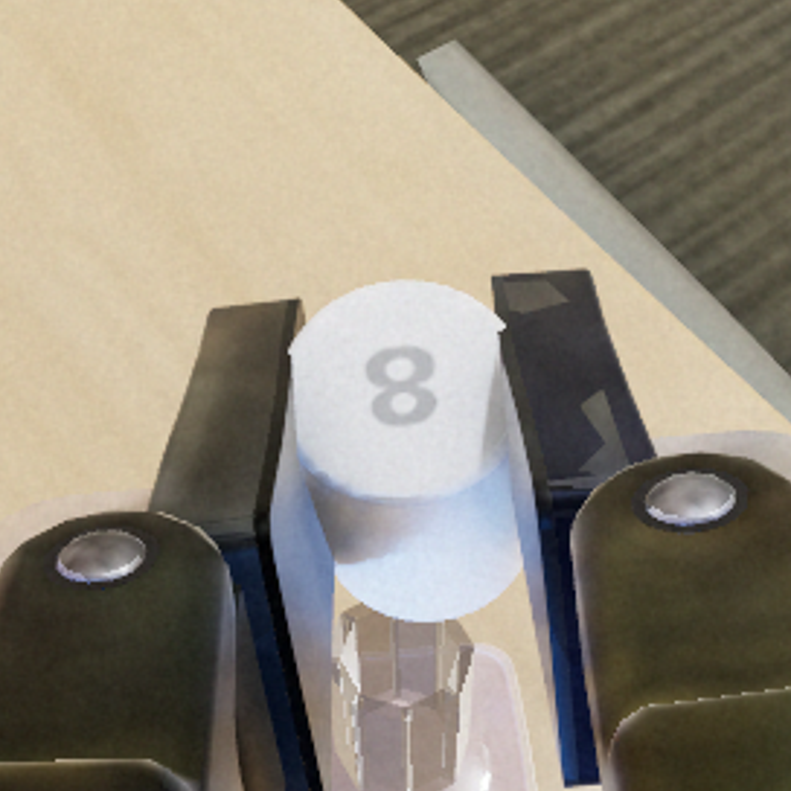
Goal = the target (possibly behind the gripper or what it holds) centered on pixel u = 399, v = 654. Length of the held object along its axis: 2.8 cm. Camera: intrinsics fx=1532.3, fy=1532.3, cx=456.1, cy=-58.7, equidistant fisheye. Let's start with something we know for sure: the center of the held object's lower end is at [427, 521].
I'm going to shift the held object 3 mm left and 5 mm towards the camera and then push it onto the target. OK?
No. Tilt the held object's back end 4° right and 9° away from the camera, pivoting on its leading end. Then make that move, and guide it straight on.
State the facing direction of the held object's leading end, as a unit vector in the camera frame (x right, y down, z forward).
[0.05, 0.66, 0.75]
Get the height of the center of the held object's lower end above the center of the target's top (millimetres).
16 mm
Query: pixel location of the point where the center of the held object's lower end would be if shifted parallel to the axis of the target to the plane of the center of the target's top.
[427, 605]
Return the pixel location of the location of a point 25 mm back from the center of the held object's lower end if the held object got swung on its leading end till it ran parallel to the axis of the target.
[427, 351]
